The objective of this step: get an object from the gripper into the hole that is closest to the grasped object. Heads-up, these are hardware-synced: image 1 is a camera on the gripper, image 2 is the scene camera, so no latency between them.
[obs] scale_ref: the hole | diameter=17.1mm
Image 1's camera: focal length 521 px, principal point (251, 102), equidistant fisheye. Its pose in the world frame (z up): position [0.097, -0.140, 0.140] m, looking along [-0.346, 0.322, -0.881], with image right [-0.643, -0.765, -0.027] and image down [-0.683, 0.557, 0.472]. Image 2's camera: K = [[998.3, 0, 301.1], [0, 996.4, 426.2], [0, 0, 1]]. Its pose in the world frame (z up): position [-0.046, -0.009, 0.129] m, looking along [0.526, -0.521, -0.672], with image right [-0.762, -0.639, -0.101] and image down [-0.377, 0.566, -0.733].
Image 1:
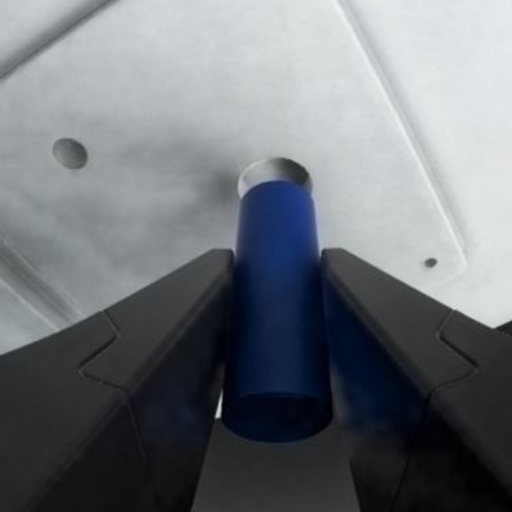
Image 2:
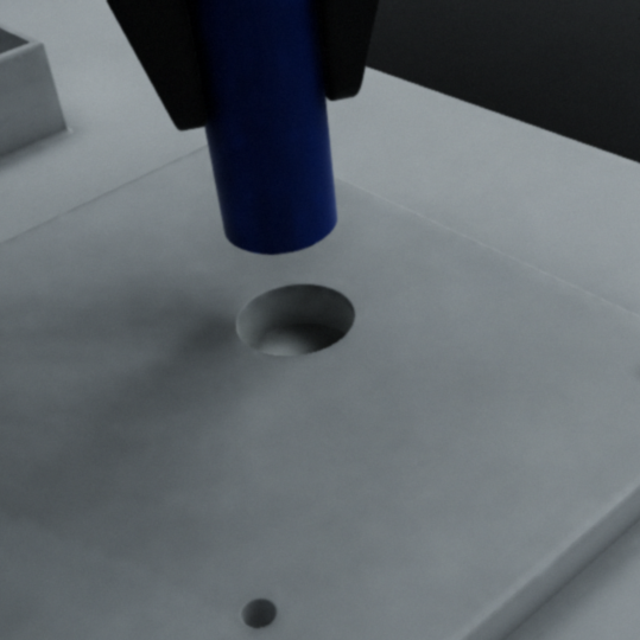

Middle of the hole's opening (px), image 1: (275, 188)
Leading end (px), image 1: (276, 209)
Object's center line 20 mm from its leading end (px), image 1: (277, 279)
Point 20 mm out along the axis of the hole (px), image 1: (276, 247)
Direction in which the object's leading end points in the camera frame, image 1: [0.03, -0.46, 0.89]
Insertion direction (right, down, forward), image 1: [0.03, -0.47, 0.88]
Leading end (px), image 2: (281, 225)
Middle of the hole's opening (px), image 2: (295, 317)
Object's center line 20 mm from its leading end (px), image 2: (261, 88)
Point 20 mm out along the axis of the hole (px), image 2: (279, 196)
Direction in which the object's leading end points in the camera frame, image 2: [0.11, 0.74, 0.66]
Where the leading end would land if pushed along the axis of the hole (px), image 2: (291, 301)
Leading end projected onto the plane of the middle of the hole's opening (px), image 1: (276, 173)

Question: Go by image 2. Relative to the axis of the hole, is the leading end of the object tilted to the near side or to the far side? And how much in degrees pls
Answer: 1° to the near side

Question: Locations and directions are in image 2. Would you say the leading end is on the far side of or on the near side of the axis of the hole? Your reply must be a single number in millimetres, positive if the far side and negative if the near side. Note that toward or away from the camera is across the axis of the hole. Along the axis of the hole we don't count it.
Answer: 4.3
